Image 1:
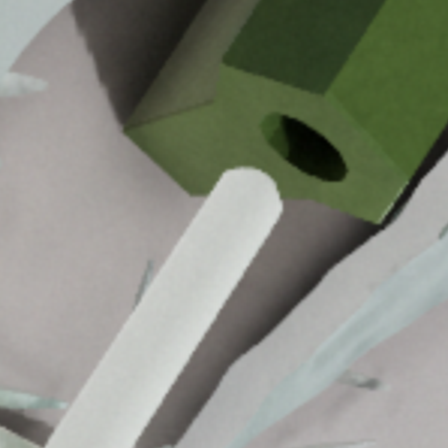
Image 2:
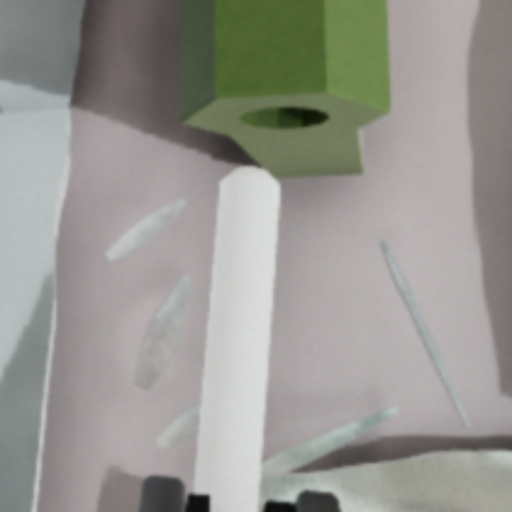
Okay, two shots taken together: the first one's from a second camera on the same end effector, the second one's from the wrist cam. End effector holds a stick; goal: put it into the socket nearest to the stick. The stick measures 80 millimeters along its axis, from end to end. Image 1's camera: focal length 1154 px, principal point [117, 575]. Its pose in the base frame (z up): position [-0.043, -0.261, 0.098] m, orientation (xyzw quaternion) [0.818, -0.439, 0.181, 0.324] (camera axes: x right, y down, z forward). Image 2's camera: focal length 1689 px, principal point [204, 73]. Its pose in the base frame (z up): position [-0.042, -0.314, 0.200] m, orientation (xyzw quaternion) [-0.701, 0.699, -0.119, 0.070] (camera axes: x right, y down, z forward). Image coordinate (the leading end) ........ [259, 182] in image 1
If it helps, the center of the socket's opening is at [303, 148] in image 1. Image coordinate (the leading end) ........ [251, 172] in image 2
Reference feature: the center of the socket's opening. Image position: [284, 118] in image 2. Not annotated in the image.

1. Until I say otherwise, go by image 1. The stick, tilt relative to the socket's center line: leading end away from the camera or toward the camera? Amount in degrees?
9.6 degrees away
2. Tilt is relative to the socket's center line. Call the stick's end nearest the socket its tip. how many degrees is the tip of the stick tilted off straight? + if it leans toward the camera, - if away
-9.6°
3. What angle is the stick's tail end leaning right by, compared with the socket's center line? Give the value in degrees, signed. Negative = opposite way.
0.4
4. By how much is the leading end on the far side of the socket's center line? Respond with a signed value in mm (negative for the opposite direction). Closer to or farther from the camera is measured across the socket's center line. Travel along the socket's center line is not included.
-5
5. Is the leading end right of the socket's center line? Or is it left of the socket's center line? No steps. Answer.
left
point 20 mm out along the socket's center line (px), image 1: [197, 310]
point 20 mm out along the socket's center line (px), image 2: [287, 286]
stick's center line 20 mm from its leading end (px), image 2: [238, 340]
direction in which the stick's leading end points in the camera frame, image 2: [0.08, -0.91, 0.40]
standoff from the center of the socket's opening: 7 mm
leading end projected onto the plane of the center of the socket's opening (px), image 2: [250, 112]
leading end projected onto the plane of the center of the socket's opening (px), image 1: [299, 122]
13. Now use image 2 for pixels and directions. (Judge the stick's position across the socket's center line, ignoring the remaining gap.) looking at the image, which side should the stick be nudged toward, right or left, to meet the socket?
right
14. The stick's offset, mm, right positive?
-4 mm
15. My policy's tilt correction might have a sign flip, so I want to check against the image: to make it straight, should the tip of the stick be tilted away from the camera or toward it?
The tip should be tilted toward the camera.
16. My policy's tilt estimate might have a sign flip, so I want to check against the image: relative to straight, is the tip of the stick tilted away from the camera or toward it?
The tip is tilted away from the camera.
